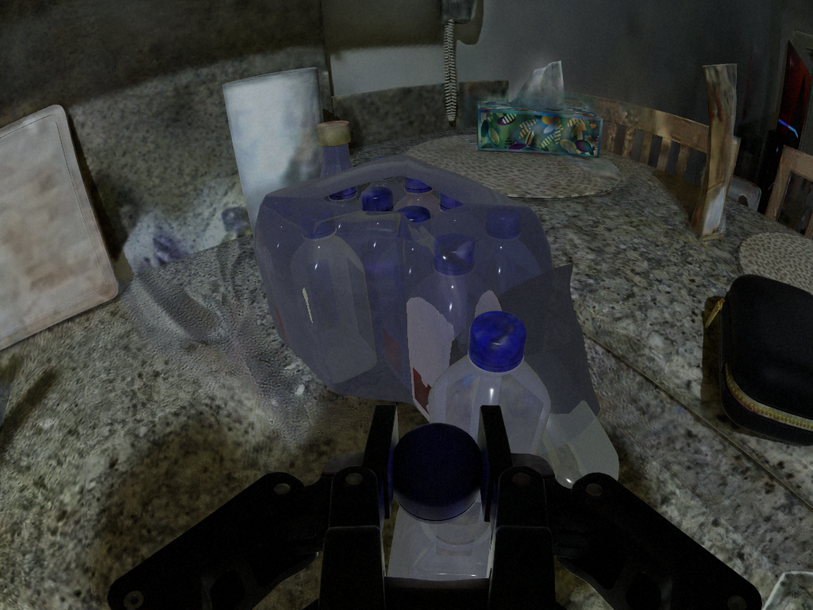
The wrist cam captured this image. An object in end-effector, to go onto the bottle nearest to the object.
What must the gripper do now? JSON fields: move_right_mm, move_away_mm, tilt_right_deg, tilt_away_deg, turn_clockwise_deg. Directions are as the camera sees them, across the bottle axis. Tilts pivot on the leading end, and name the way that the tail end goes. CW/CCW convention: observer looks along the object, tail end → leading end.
{"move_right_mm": 8.9, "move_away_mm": 0.0, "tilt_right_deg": 0, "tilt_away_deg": 6, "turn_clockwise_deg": 0}
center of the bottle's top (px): [461, 493]
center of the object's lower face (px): [436, 483]
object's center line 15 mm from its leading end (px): [436, 465]
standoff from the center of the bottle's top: 7 mm
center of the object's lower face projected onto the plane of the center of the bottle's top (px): [436, 492]
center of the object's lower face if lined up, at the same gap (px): [462, 484]
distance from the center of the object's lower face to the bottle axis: 9 mm
